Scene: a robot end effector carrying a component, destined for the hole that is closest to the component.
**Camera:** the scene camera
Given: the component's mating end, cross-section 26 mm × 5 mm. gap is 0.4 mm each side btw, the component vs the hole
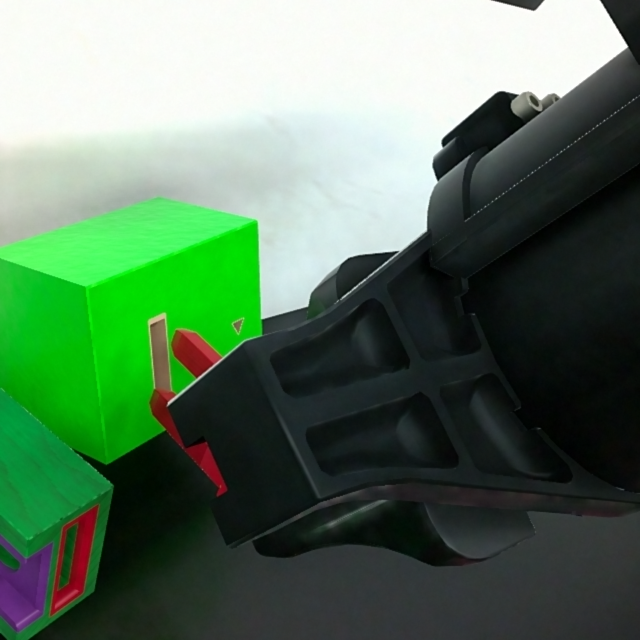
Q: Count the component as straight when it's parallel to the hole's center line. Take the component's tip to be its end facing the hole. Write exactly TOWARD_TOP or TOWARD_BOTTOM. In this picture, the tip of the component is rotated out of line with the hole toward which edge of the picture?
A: TOWARD_TOP
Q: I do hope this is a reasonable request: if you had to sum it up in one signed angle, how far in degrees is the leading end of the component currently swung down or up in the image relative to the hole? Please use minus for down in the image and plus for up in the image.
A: +19°
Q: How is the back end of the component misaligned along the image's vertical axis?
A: Tilted down
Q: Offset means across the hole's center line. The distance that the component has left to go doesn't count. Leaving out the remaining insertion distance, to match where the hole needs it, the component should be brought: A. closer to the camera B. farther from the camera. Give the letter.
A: B
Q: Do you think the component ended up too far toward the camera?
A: Yes
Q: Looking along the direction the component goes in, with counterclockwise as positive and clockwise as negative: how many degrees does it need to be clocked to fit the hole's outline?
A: 14°
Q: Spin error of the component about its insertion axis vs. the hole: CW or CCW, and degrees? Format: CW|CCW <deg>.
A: CW 14
